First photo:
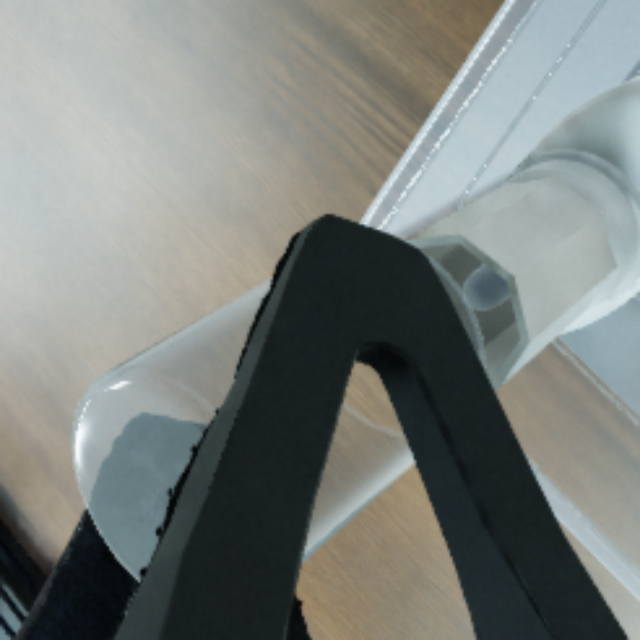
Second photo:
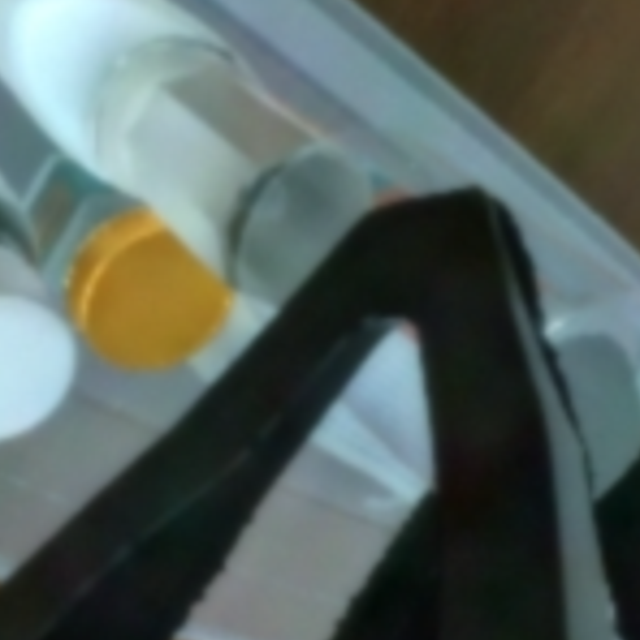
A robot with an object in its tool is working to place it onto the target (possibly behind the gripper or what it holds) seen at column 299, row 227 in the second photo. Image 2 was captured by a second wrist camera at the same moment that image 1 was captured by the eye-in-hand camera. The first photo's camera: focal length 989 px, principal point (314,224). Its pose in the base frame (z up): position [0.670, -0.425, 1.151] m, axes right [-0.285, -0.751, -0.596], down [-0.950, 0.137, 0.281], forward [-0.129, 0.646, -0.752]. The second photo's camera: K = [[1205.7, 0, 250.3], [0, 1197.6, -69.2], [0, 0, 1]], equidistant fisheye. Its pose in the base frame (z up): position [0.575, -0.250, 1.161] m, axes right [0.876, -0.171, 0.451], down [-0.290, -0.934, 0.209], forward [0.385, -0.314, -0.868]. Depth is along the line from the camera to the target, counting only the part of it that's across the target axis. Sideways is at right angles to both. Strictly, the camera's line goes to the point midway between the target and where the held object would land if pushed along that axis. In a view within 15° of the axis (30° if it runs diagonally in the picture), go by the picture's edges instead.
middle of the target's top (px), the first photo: (450,313)
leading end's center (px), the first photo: (386,338)
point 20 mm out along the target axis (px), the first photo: (378,365)
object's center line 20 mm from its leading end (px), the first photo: (304,396)
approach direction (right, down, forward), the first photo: [0.60, -0.28, 0.75]
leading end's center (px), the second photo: (346,238)
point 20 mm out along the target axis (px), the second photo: (375,290)
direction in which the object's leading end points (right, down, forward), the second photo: [-0.44, -0.22, 0.87]
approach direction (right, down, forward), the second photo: [-0.45, -0.21, 0.87]
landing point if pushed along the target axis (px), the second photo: (301,202)
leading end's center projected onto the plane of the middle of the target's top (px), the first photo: (428,309)
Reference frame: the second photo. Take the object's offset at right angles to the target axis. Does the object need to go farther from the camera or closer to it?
Farther from the camera, by 3 mm.
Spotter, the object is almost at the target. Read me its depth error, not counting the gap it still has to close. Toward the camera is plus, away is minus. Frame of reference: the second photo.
+3 mm
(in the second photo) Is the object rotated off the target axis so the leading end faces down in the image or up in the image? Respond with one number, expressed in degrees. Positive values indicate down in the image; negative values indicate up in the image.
-1
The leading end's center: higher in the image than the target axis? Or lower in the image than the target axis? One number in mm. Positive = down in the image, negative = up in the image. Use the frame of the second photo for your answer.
-3
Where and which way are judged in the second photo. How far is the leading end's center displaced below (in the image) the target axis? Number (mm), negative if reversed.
-3
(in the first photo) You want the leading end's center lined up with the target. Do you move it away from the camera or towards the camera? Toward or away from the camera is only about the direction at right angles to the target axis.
towards
